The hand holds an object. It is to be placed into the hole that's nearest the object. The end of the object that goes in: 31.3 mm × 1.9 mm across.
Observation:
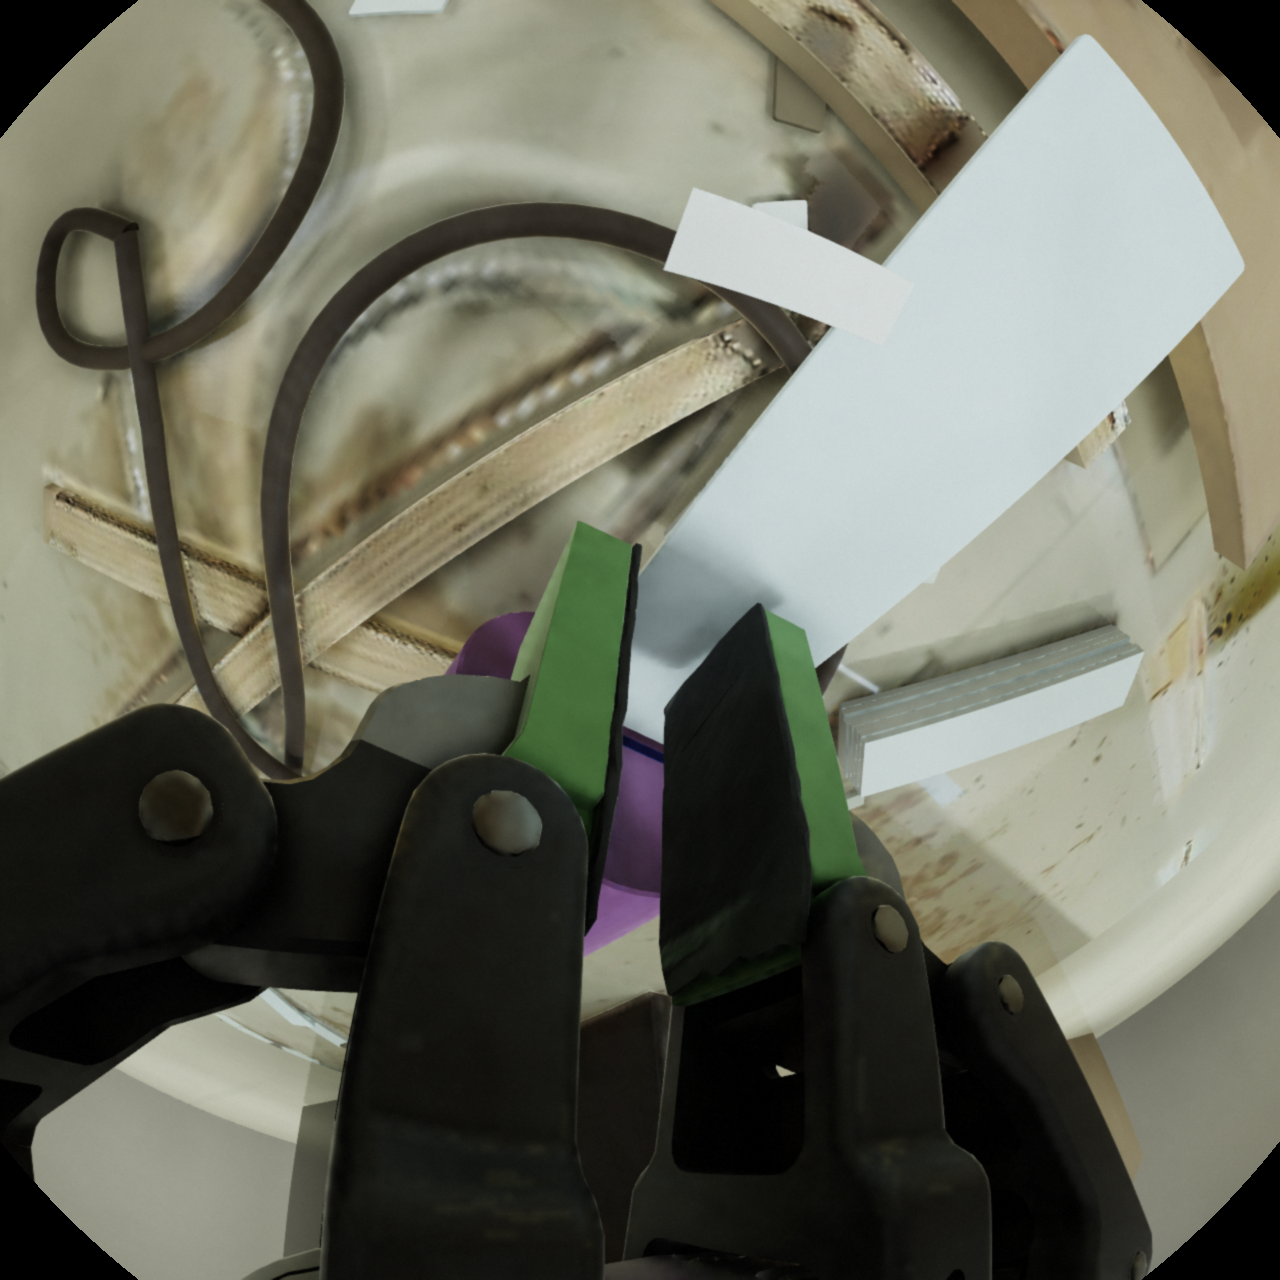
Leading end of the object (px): (625,724)
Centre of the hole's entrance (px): (615,736)
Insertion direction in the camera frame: [-0.62, 0.66, 0.42]
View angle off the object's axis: 41°
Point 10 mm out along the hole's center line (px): (648,704)
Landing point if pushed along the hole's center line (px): (618,731)
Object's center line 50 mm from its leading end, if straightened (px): (821,530)
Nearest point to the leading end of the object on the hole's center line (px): (622,729)
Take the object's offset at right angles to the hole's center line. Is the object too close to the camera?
No.
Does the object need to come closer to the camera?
Yes.
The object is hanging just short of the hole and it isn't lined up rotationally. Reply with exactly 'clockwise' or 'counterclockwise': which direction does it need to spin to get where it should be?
counterclockwise
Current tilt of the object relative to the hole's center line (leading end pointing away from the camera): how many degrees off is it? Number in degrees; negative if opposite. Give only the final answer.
+17
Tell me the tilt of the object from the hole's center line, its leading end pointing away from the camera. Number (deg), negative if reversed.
+17
